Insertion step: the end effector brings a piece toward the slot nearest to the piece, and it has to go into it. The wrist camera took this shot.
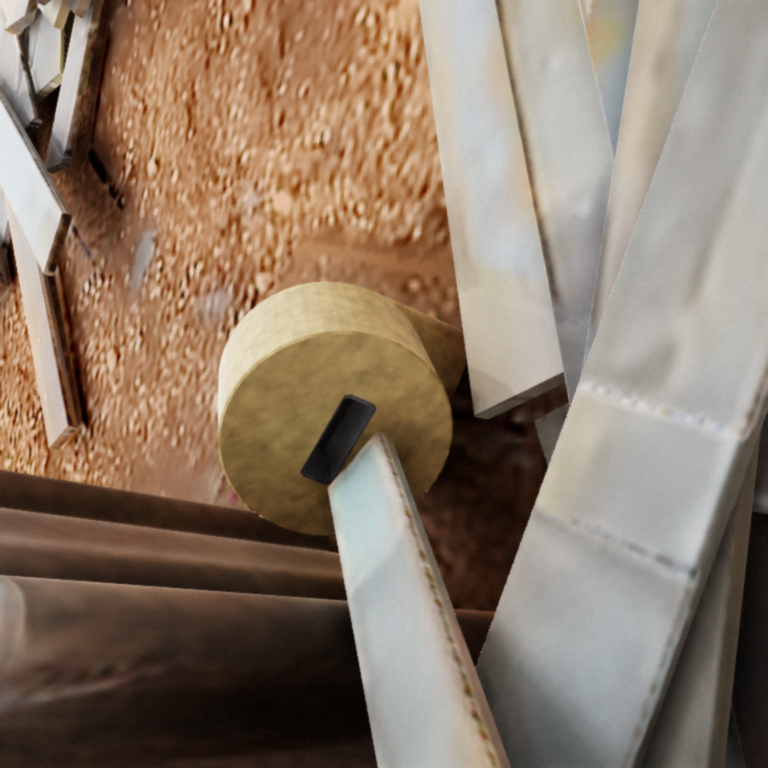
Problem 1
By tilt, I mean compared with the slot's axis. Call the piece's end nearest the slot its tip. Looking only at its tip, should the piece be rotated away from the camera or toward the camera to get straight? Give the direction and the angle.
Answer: Toward the camera, 5°
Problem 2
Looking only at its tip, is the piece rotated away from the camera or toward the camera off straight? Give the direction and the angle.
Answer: Away from the camera, 5°
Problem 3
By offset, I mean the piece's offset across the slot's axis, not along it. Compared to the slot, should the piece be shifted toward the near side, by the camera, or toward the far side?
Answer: Toward the near side, 6 mm.
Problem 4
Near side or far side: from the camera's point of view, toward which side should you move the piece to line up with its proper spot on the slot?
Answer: Near side
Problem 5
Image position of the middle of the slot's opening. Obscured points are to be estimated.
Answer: (338, 440)
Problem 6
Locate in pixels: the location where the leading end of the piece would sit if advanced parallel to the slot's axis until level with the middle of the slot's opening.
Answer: (357, 456)
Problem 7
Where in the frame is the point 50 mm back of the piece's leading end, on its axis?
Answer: (392, 587)
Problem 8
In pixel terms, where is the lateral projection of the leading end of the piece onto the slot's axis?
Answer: (340, 449)
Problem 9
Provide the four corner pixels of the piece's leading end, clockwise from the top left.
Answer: (378, 429), (394, 441), (341, 500), (325, 489)
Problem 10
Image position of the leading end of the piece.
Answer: (359, 465)
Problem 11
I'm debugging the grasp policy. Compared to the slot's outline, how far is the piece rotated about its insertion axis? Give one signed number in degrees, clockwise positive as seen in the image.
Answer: 12°
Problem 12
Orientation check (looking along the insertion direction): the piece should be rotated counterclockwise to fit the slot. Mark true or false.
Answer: True
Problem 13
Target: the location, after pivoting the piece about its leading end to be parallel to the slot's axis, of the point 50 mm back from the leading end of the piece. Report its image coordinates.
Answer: (395, 605)
